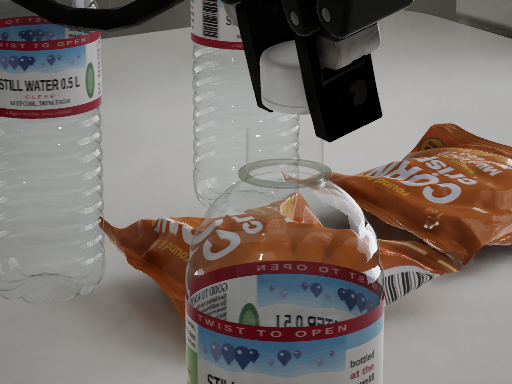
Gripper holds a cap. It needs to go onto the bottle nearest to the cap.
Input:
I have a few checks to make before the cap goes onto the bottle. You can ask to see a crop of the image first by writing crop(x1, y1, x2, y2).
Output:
crop(230, 50, 440, 260)
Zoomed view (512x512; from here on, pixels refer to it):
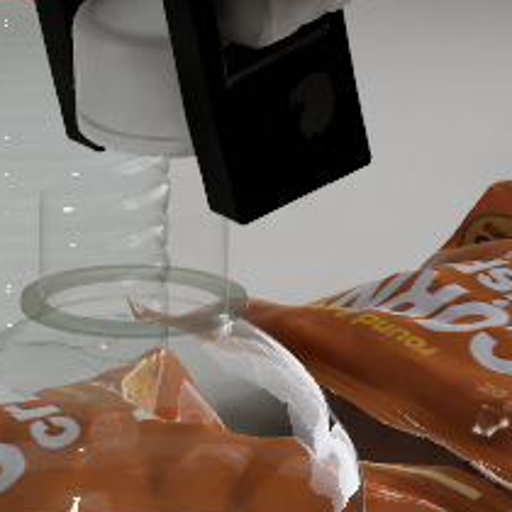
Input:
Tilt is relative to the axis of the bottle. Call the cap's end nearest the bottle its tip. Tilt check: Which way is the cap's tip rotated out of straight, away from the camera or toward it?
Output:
The tip is rotated 7° away from the camera.
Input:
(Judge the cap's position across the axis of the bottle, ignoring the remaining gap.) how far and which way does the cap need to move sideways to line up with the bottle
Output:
7 mm left
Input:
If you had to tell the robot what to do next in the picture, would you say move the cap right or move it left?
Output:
I'd say move it left.
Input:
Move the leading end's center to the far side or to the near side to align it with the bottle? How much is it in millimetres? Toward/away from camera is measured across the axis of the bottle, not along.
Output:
5 mm to the near side
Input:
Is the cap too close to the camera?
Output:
No.
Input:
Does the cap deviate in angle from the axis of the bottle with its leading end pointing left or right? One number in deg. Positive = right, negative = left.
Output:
4
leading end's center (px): (186, 115)
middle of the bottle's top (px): (134, 294)
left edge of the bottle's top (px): (19, 293)
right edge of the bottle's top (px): (249, 294)
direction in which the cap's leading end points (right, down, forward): [0.07, 0.91, 0.41]
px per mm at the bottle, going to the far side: 2.2
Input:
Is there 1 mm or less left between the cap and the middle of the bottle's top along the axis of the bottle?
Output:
no
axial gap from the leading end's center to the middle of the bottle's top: 23 mm
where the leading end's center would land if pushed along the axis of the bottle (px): (185, 284)
